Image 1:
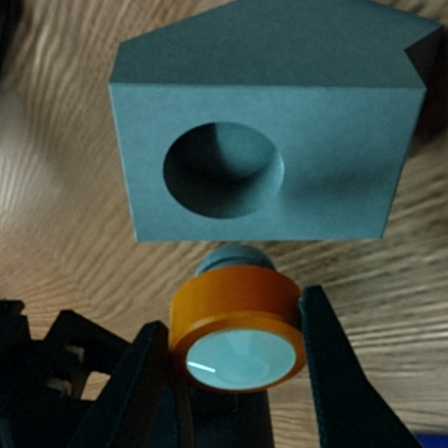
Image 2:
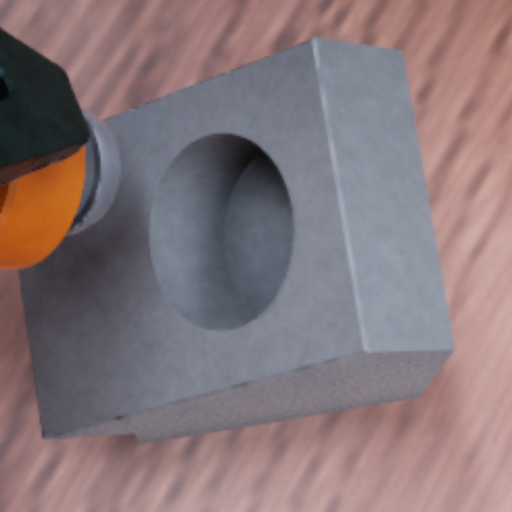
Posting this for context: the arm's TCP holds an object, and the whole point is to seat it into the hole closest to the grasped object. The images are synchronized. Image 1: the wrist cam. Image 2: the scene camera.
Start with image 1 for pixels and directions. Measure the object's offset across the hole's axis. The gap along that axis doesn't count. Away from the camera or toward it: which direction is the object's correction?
Toward the camera.

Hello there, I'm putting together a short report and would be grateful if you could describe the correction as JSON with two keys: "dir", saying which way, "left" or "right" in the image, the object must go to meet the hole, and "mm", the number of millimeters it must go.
{"dir": "left", "mm": 2.4}

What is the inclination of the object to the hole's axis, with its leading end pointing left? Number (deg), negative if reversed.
1

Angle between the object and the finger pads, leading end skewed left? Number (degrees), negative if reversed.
0

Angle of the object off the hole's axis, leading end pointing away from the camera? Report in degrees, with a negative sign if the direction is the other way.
0
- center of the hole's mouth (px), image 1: (223, 174)
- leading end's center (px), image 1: (236, 268)
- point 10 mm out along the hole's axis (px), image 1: (224, 197)
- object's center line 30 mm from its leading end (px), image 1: (242, 370)
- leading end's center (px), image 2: (82, 170)
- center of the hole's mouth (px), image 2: (219, 232)
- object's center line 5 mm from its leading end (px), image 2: (58, 168)
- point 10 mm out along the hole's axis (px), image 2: (176, 230)
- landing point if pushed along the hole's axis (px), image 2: (198, 178)
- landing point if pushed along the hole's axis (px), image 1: (233, 202)

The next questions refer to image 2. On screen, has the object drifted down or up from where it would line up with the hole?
Up

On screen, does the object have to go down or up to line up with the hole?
Down

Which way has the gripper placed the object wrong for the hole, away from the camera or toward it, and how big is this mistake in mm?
Away from the camera, 5.4 mm.

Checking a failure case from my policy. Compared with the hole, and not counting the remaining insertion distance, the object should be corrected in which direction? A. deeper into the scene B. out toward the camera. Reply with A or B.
B
